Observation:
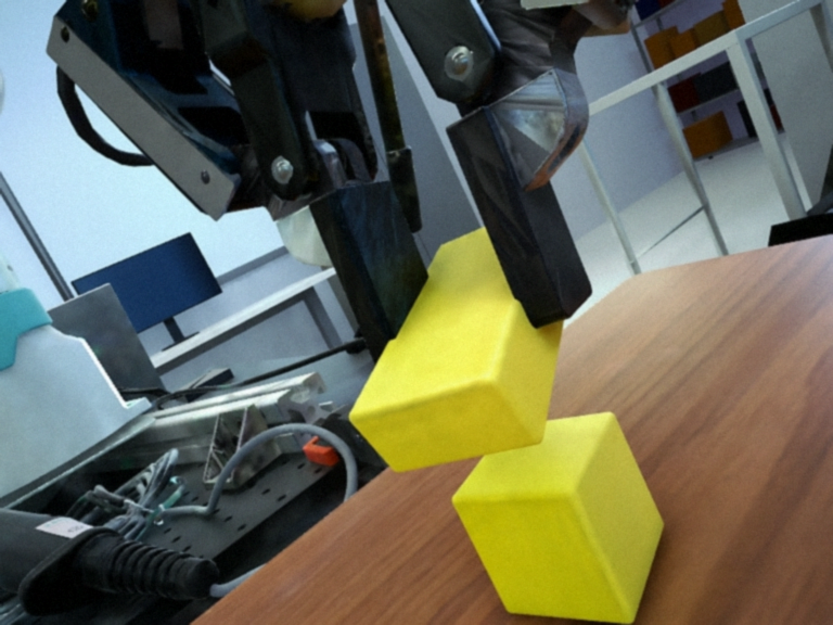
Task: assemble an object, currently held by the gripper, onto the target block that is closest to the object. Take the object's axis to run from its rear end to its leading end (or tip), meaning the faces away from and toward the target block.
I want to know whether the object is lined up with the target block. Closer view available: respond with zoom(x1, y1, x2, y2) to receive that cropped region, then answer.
zoom(270, 150, 710, 590)
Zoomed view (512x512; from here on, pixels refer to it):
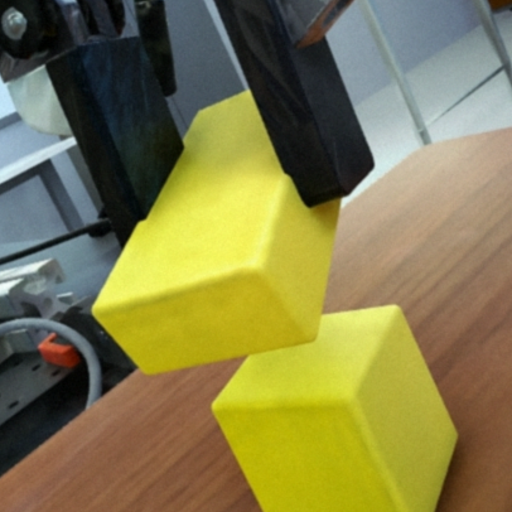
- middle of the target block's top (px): (304,352)
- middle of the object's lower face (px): (265,231)
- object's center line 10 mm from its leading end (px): (237,186)
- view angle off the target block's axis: 64.4°
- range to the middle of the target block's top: 13.2 cm
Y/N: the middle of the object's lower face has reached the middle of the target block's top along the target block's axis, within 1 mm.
no
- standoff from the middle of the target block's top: 24.0 mm
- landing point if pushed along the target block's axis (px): (321,349)
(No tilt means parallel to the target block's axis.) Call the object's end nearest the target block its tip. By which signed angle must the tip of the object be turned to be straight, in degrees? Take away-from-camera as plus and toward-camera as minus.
-13.1°
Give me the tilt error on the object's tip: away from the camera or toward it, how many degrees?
Away from the camera, 13.1°
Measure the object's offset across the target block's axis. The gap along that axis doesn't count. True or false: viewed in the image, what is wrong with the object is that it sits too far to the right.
True
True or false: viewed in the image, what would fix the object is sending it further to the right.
False
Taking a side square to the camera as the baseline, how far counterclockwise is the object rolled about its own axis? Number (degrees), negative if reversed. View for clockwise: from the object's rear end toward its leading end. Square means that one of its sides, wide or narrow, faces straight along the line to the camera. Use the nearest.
-28.7
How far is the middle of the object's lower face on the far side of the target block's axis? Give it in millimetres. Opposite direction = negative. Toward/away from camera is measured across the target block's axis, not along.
-1.6
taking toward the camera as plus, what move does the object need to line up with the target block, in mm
-1.6 mm
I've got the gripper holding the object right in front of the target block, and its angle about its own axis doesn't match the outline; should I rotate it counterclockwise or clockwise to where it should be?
Rotate it 8.9° clockwise.
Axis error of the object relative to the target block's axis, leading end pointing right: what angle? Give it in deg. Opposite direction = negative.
6.3
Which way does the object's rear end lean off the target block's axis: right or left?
left
